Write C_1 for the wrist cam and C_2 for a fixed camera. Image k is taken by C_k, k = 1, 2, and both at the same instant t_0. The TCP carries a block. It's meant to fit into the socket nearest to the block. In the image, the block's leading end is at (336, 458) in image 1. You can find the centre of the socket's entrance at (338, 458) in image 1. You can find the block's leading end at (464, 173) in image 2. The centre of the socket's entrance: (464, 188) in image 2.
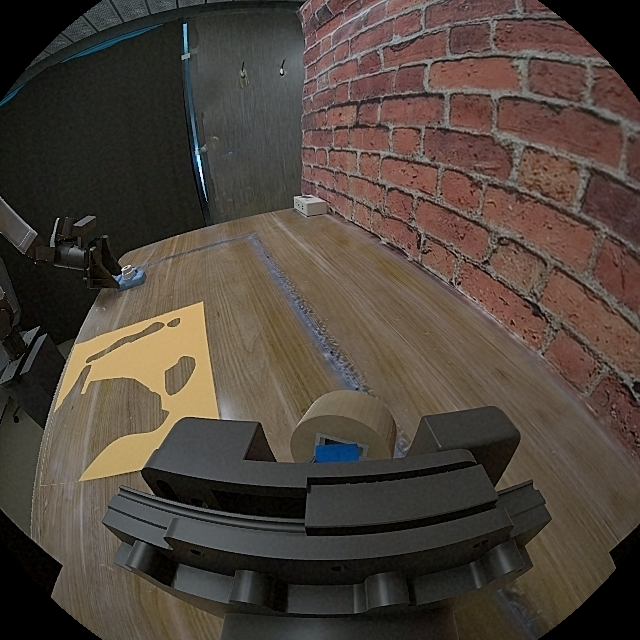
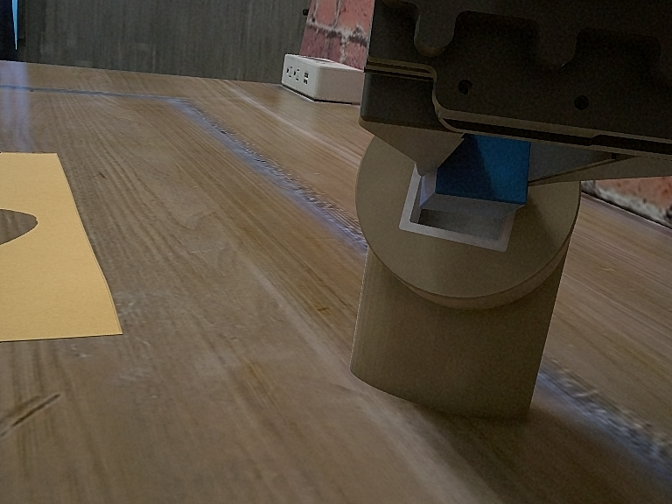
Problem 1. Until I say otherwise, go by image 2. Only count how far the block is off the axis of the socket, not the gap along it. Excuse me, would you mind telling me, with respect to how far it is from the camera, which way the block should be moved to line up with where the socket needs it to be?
Nearer the camera
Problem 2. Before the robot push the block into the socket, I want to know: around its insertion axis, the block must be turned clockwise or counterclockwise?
Clockwise
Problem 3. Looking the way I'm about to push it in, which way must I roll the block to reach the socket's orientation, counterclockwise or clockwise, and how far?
Clockwise, 8°.
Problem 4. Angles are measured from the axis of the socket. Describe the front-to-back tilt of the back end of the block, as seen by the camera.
Leaning toward the camera
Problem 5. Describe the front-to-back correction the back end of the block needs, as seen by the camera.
Leaning away from the camera
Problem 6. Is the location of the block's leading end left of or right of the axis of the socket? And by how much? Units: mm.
1.2 mm right
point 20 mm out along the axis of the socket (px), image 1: (329, 479)
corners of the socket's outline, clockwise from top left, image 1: (320, 436), (363, 447), (356, 477), (316, 466)
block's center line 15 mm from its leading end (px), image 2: (476, 162)
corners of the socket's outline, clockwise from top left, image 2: (430, 137), (520, 153), (498, 241), (409, 222)
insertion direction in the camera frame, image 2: [0.24, 0.17, 0.96]
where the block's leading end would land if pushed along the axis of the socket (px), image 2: (465, 177)
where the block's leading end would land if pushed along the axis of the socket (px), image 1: (338, 454)
